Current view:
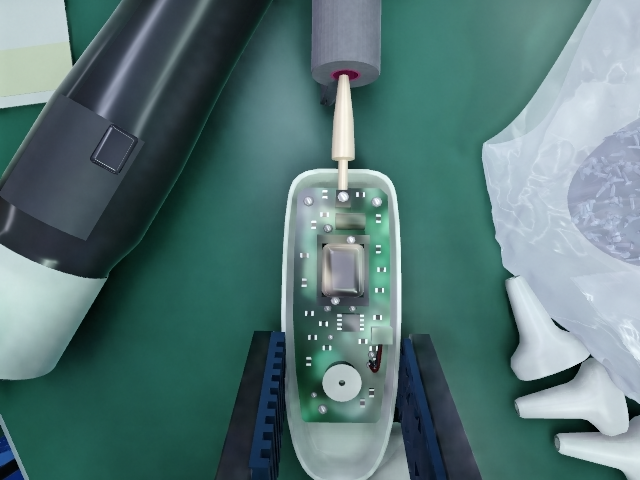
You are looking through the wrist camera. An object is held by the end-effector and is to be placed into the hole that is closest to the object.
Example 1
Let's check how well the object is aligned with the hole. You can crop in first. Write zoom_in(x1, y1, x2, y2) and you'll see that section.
zoom_in(270, 50, 390, 170)
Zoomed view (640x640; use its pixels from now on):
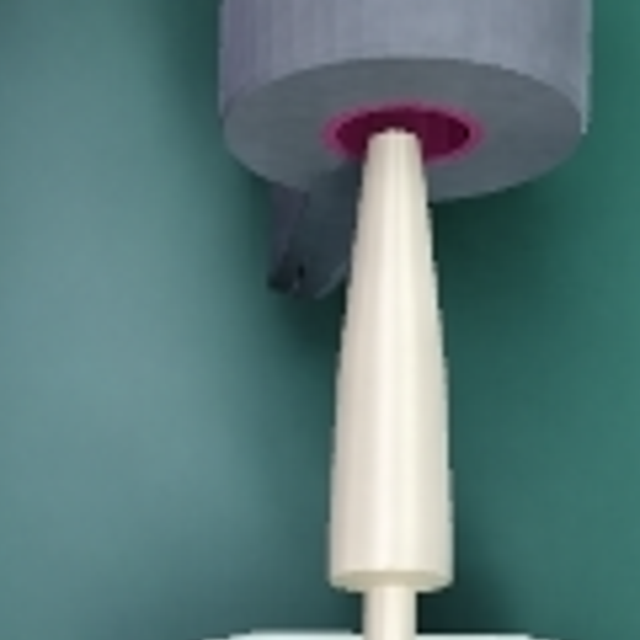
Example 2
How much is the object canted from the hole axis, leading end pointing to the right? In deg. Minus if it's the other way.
0
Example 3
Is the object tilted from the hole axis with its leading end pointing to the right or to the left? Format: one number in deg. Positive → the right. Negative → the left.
0
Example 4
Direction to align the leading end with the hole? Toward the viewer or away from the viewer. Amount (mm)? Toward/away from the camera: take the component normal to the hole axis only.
Away, 2.3 mm
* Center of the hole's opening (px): (402, 135)
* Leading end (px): (393, 141)
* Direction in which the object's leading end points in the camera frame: [0.01, -1.00, 0.02]
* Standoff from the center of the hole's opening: 1.3 mm
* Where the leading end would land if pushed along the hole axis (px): (394, 118)
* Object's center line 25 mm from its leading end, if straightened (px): (386, 591)
